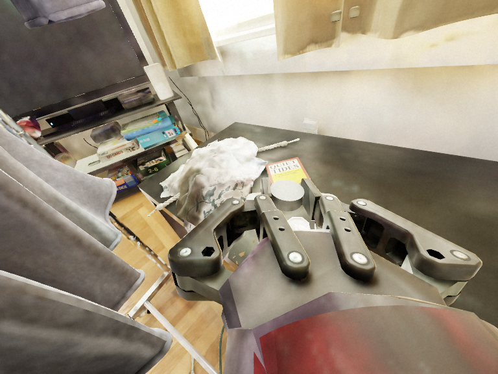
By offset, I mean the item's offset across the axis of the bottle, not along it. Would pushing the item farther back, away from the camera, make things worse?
Yes
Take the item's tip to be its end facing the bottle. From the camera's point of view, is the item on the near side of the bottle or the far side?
The far side.
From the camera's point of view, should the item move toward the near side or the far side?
Toward the near side.
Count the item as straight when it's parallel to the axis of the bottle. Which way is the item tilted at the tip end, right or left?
Left
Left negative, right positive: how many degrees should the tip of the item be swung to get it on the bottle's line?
10.0°
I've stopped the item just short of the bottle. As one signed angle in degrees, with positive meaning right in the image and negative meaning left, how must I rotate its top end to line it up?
-10.0°
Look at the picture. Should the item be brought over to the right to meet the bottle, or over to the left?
right
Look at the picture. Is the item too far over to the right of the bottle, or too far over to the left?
left
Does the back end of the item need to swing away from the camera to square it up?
No
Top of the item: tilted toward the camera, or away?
Away
